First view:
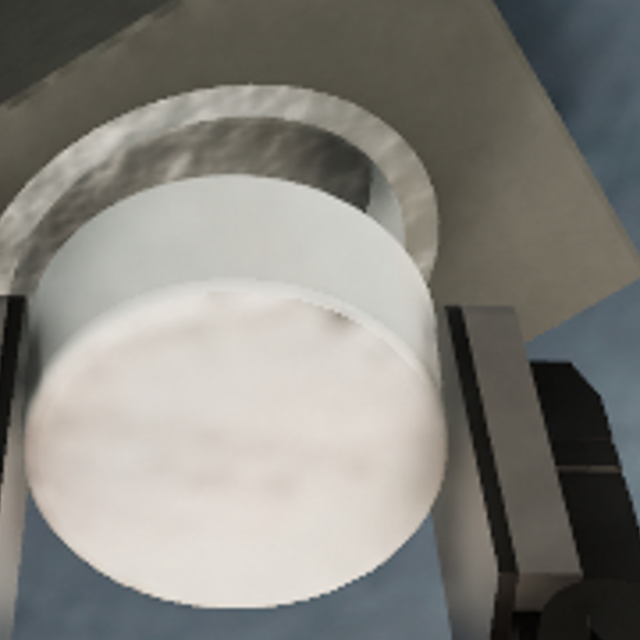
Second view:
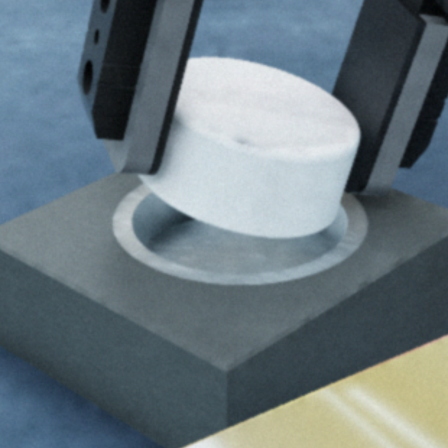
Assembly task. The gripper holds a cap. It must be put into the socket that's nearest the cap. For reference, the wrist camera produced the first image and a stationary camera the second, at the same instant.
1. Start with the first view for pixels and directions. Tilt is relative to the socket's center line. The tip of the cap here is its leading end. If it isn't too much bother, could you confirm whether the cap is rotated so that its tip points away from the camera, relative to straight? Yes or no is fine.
Yes
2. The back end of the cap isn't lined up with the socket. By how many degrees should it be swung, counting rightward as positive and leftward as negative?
+12°
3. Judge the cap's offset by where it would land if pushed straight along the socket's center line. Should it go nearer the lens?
Yes
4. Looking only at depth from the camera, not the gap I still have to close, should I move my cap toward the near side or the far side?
Toward the near side.
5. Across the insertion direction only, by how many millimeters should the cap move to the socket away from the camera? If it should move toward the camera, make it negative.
-2 mm
